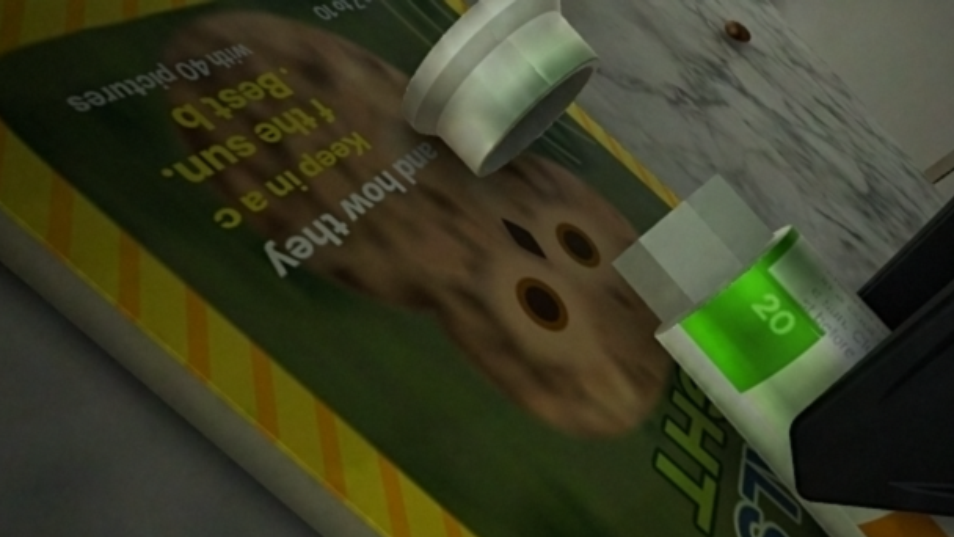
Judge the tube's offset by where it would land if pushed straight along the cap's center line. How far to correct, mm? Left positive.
4 mm
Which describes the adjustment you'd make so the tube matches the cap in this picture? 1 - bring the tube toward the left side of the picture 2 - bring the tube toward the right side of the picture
1
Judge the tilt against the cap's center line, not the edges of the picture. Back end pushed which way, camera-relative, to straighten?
Away from the camera.
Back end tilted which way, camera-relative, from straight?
Toward the camera.
